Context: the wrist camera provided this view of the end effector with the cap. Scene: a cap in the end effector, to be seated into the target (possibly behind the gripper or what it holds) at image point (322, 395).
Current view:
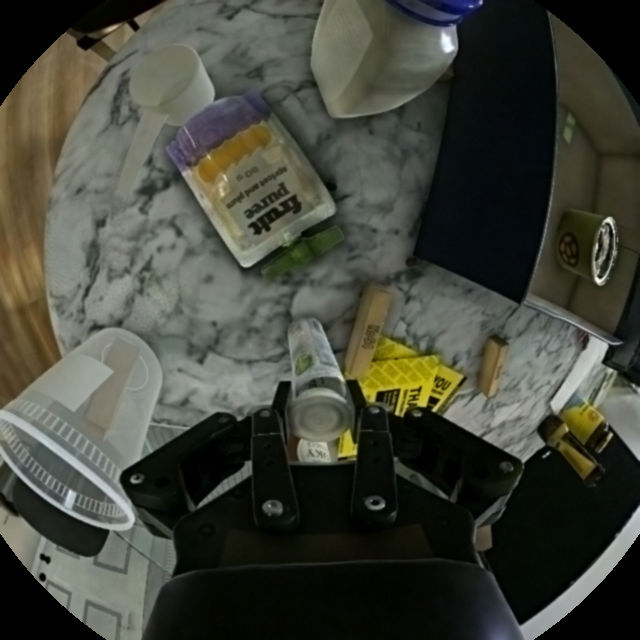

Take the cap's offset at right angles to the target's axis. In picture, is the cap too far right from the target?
No
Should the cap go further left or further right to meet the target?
right
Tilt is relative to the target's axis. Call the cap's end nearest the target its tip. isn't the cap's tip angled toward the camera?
no
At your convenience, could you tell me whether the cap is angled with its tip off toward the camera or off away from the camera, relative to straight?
Away
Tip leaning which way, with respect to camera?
Away from the camera.
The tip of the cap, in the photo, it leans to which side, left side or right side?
right
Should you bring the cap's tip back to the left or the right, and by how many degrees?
The left, 7°
